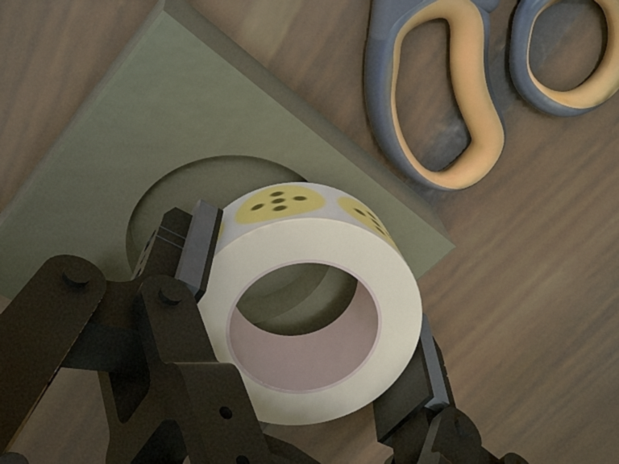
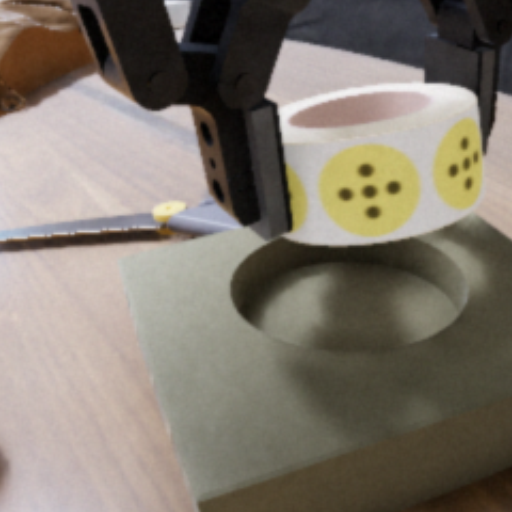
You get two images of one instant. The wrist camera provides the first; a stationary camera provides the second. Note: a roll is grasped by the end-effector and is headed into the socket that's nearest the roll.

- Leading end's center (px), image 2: x=375, y=198
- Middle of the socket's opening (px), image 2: x=349, y=278
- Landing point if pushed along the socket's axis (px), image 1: x=288, y=246
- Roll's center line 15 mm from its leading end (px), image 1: x=299, y=305
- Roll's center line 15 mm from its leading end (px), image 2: x=367, y=149
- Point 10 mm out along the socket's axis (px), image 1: x=234, y=267

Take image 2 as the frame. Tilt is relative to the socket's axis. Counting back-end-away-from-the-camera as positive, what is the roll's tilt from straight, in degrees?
3 degrees

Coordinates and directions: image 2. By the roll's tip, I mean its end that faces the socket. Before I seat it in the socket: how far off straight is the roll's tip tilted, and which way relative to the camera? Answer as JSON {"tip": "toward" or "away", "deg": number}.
{"tip": "toward", "deg": 3}
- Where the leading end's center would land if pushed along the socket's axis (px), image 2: x=373, y=251

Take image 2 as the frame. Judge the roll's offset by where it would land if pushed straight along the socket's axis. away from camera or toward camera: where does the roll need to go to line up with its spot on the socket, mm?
toward camera, 16.3 mm

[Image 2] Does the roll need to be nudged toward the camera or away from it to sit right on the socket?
Toward it

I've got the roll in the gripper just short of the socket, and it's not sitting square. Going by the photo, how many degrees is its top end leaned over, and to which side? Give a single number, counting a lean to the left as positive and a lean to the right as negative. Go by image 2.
10°
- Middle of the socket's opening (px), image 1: x=233, y=248
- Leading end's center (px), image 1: x=294, y=280

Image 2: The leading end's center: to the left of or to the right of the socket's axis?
Right

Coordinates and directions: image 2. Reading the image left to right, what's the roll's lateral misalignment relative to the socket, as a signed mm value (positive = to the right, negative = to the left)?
+7.1 mm
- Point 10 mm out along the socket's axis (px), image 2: x=349, y=247
